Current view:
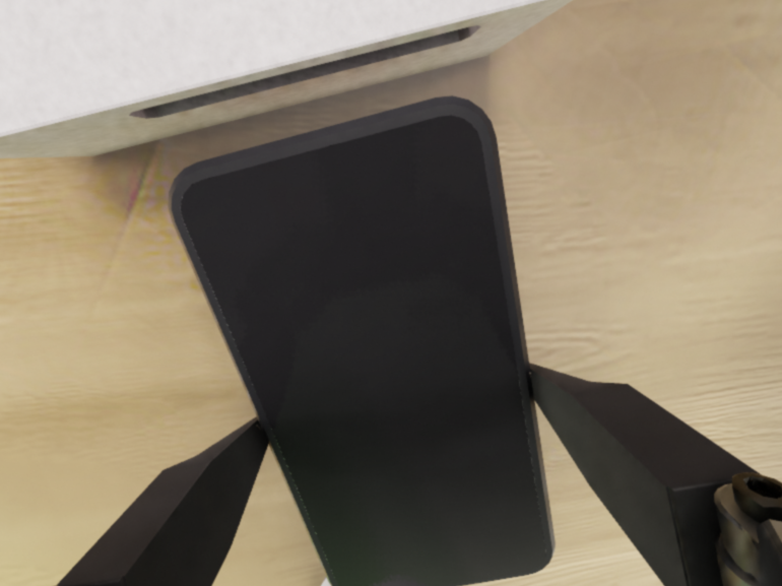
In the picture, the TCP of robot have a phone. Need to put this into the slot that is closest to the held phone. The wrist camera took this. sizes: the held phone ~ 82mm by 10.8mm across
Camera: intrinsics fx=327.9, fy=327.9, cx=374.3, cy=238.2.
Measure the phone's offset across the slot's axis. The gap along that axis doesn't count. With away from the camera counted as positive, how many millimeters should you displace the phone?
2.0 mm
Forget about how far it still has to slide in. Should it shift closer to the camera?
No
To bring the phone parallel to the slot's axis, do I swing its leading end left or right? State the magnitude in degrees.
0°
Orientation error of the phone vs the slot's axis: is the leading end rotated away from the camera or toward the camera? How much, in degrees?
Away, 1°
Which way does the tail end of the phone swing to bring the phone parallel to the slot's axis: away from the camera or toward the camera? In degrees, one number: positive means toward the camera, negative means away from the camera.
-1
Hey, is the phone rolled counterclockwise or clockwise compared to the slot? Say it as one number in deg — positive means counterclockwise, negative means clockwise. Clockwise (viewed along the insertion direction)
6
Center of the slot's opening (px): (309, 73)
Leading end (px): (316, 131)
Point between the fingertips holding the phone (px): (394, 387)
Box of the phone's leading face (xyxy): [172, 89, 461, 168]
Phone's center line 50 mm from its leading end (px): (367, 311)
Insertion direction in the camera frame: [-0.24, -0.93, -0.28]
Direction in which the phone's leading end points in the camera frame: [-0.25, -0.93, -0.27]
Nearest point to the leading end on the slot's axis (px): (324, 129)
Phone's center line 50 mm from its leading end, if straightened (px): (367, 310)
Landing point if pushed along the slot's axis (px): (299, 73)
